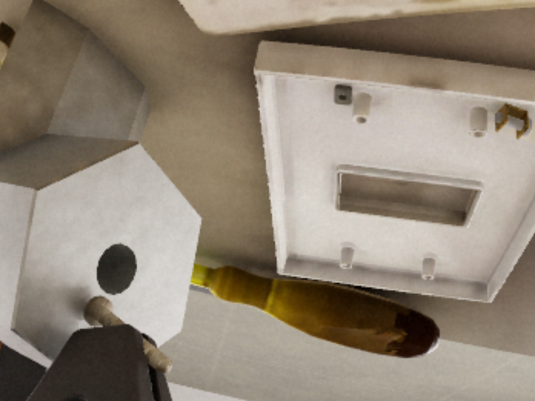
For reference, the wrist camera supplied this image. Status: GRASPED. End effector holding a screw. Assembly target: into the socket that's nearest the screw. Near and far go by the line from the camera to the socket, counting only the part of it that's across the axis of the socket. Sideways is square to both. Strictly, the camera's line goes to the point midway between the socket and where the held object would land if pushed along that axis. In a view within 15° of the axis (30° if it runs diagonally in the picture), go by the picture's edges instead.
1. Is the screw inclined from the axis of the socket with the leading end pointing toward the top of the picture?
yes
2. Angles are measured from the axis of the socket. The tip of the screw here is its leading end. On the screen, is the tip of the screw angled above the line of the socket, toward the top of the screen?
Yes
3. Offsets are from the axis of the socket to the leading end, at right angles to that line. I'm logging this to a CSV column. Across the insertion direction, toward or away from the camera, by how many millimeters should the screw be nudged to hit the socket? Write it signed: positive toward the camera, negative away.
-3
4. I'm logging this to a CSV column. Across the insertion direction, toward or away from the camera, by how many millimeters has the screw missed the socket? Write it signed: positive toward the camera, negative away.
3
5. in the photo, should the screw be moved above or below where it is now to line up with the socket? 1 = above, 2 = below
1
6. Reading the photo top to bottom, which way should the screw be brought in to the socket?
Toward the top
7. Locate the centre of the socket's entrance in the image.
x=117, y=269
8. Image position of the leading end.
x=94, y=308
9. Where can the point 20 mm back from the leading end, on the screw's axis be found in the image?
x=153, y=356
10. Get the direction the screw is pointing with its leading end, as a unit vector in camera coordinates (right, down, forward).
[-0.57, -0.28, 0.77]
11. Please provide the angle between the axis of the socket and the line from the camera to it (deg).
42.1°
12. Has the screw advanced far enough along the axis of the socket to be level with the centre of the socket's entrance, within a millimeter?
yes
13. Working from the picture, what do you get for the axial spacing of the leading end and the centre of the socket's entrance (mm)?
1 mm
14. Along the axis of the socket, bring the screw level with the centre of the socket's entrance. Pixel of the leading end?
x=91, y=306
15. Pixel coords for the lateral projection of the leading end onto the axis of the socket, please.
x=120, y=270
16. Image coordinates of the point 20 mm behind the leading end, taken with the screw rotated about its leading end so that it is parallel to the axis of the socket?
x=164, y=333
